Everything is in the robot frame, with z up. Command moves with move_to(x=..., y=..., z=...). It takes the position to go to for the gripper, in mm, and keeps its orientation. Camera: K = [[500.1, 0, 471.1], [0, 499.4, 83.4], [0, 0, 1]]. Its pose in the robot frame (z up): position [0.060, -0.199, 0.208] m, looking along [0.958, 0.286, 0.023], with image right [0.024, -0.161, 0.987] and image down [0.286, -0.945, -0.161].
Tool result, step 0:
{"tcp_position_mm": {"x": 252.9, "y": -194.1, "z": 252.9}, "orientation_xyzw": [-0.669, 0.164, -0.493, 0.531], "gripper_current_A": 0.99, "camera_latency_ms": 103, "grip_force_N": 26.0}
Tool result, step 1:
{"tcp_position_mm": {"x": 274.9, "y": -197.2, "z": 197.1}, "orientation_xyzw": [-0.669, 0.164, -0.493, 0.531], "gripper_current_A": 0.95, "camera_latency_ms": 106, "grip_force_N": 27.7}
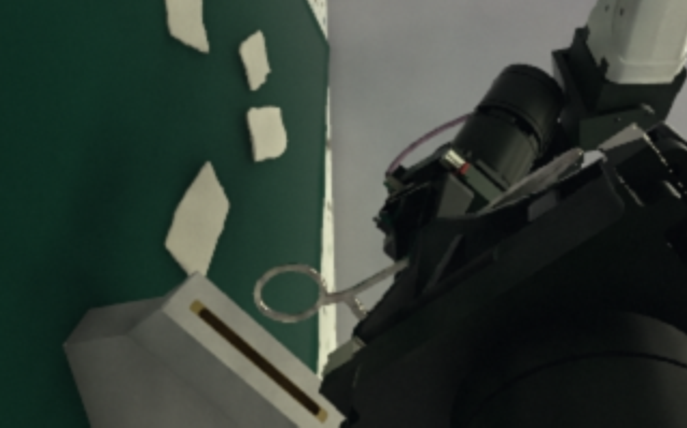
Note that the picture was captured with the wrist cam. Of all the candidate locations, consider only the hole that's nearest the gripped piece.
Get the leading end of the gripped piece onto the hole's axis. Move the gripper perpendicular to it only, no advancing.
move_to(x=279.9, y=-192.6, z=199.6)
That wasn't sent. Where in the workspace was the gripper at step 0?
{"x": 252.9, "y": -194.1, "z": 252.9}
